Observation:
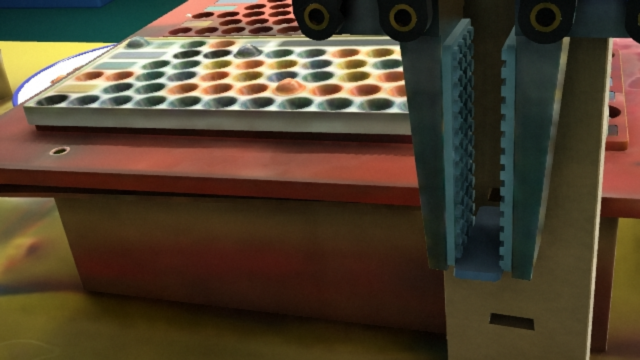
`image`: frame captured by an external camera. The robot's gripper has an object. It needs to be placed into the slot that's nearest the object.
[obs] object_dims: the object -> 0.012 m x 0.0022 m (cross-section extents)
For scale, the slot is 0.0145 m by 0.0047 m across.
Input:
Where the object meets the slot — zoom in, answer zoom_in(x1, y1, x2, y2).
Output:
zoom_in(430, 160, 590, 320)
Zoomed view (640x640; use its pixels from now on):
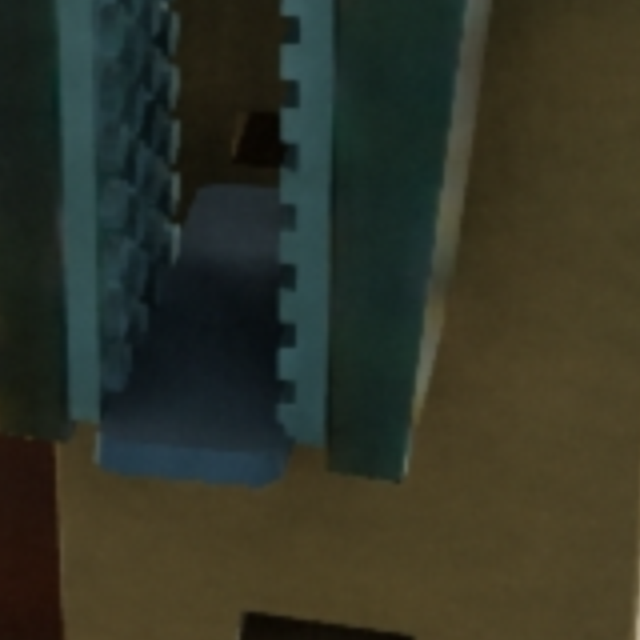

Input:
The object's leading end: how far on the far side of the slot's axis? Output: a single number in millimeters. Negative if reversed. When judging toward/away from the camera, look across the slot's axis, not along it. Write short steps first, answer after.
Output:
Leading end at (280, 198), slot at (331, 146)
Gap along the axis ≈ 4.7 mm
Pushed straight in, it lands at (291, 164)
Its miss has a component of 29.8 px to the far side
Scale that way ≈ 11.66 px/mm
Offset = 29.8 / 11.66 = 2.6 mm
So: 2.6

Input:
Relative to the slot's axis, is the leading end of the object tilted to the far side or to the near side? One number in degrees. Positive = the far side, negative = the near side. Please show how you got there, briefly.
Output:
Leading end at (280, 198)
30 mm back along its center line: (196, 426)
If it were straight, that would be at (198, 438)
The difference has a component of 10.3 px to the near side
At about 12.41 px/mm, that's 10.3 / 12.41 = 0.8 mm
Its tail end leans asin(0.8 / 30) = 2° that way, so its leading end points to the far side
So: 2

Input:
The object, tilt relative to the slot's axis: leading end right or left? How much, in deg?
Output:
1 degree right

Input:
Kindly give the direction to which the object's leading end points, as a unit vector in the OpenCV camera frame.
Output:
[0.37, -0.46, 0.81]

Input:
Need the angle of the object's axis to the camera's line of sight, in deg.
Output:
31
